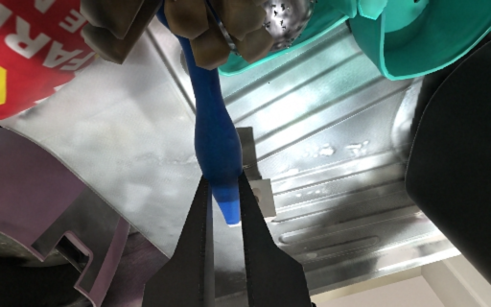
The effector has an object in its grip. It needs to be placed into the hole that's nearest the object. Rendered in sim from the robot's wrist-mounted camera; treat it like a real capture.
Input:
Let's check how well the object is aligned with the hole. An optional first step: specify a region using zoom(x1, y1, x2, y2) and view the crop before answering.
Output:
zoom(190, 170, 300, 280)
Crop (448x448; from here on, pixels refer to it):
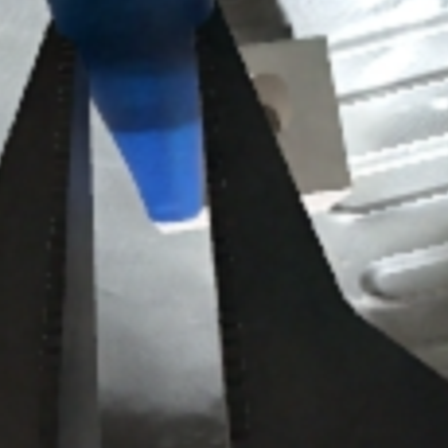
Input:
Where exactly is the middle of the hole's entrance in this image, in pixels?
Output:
(250, 106)
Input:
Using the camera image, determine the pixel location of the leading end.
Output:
(175, 206)
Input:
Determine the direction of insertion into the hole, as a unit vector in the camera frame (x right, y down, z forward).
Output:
[-0.01, 0.37, 0.93]
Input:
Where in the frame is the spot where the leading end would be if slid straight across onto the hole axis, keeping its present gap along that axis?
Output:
(254, 86)
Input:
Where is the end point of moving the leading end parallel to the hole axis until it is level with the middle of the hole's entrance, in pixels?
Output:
(178, 215)
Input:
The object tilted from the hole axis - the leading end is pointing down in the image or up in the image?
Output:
down
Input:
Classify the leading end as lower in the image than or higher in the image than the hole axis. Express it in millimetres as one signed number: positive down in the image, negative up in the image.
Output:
19.2
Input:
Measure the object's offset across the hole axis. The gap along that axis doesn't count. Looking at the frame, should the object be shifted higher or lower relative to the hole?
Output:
Higher
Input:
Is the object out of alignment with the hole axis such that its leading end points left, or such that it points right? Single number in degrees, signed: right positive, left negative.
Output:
0.7
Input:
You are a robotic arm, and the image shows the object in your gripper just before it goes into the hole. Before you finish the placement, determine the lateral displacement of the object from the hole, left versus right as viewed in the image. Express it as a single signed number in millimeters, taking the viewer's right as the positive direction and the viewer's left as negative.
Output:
-12.8 mm
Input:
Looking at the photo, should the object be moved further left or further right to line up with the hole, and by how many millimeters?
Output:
Further right, 12.8 mm
